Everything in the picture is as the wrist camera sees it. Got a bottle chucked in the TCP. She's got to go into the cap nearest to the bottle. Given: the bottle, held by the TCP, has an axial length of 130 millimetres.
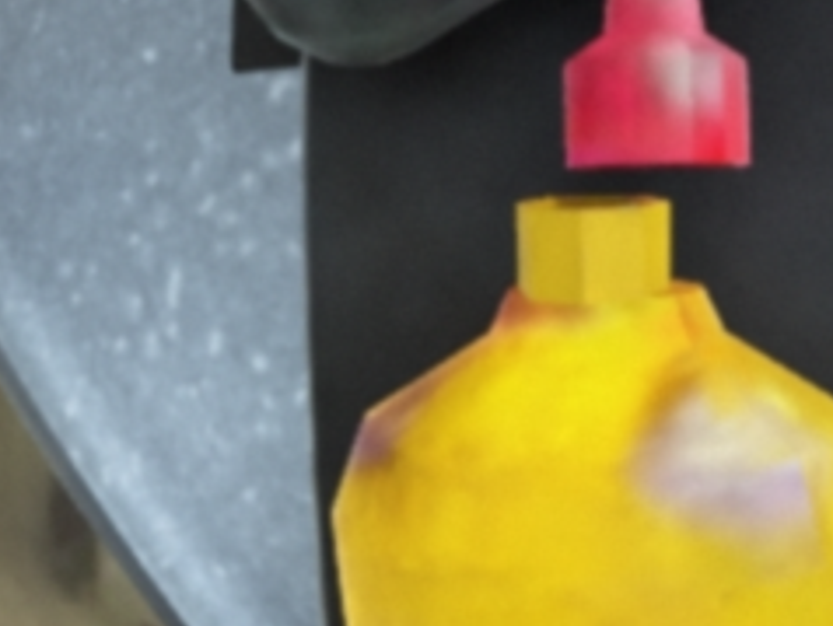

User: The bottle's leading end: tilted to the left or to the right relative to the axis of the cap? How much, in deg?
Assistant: 1° left
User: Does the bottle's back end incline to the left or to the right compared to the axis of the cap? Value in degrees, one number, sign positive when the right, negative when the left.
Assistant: +1
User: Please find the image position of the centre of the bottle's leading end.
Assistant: (592, 201)
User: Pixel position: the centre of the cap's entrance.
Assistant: (657, 164)
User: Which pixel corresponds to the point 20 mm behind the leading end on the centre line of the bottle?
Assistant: (595, 393)
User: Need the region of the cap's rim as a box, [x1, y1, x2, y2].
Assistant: [580, 162, 735, 165]
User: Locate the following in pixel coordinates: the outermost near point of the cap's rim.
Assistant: (660, 162)
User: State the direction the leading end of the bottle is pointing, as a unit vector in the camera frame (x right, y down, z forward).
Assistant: [-0.03, -1.00, -0.08]
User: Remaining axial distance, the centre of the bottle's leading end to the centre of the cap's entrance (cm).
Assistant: 0.40 cm
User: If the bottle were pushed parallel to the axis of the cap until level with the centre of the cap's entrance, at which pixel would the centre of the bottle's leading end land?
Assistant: (592, 162)
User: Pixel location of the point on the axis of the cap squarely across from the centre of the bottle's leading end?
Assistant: (657, 200)
